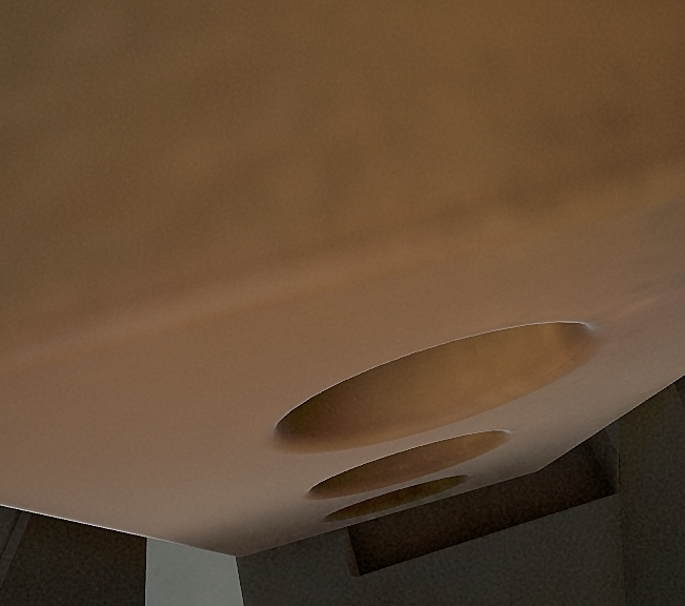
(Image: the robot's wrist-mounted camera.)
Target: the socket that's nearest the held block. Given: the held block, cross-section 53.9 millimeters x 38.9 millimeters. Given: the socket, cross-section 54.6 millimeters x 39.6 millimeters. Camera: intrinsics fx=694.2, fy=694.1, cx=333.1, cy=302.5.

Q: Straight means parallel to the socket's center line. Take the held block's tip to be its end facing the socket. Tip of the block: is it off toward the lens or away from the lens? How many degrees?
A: Away from the lens, 11°

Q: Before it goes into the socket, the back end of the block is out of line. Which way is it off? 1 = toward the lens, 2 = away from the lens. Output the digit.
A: 1

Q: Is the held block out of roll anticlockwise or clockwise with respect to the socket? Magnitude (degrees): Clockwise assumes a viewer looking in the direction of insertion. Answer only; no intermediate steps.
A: 1° clockwise

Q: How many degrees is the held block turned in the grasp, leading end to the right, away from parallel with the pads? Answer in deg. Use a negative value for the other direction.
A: -3
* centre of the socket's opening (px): [454, 435]
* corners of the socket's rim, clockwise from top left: [302, 391], [545, 311], [635, 487], [350, 578]
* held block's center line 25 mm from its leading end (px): [358, 364]
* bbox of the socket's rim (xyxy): [302, 311, 635, 578]
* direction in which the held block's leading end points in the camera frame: [0.04, 0.38, 0.93]
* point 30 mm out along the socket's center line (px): [445, 371]
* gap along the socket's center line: 19 mm
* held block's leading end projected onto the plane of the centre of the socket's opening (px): [374, 441]
